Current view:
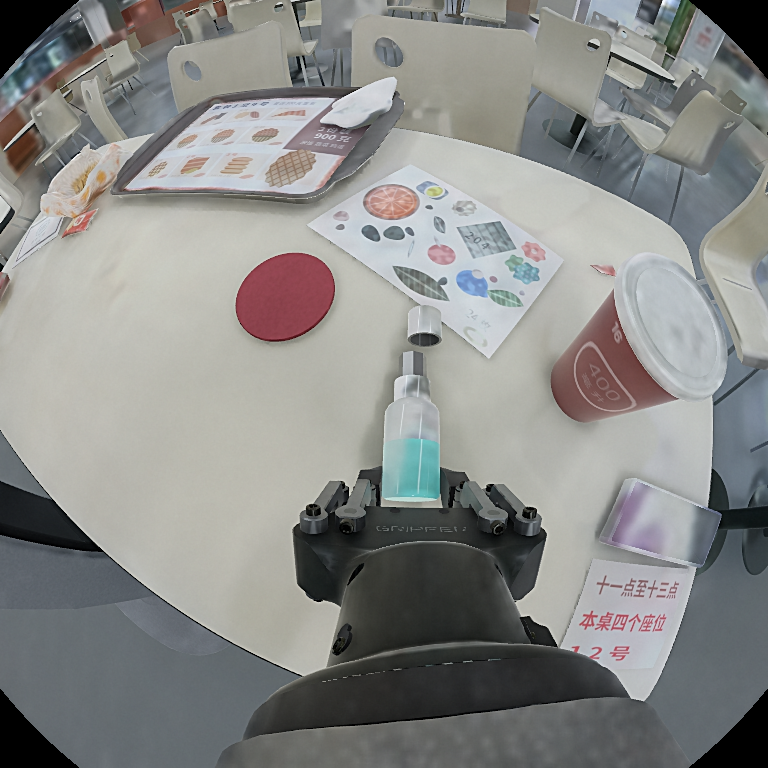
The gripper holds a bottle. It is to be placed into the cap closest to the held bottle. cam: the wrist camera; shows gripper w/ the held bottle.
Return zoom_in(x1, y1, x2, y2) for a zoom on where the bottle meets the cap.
zoom_in(290, 270, 460, 440)
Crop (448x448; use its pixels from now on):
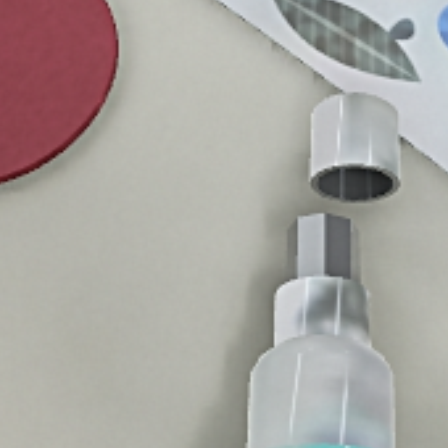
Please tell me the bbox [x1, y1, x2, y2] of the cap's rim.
[316, 167, 393, 200]
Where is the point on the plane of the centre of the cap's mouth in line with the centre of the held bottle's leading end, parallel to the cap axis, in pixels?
[323, 187]
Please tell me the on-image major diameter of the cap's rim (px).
77
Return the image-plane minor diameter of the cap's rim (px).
33
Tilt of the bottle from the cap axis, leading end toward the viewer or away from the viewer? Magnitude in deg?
7° away
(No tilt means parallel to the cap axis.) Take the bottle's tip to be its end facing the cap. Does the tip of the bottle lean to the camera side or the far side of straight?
It leans to the far side, by 7°.
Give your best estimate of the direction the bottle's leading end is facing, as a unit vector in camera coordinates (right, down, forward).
[0.04, -0.91, 0.41]
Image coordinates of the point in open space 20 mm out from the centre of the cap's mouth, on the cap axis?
[354, 251]
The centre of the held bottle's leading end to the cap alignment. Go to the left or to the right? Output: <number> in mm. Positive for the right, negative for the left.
8.7
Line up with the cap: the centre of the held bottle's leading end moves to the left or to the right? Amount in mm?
8.7 mm right
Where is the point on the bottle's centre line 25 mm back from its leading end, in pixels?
[322, 314]
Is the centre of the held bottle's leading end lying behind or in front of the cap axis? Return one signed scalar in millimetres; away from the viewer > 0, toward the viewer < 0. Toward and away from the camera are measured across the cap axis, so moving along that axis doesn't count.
2.7
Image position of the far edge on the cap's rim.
[354, 200]
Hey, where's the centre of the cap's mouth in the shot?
[355, 184]
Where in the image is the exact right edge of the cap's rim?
[393, 184]
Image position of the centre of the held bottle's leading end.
[323, 231]
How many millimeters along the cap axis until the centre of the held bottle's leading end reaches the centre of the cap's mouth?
13.1 mm
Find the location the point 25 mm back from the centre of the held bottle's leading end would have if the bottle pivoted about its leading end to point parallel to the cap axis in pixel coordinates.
[321, 318]
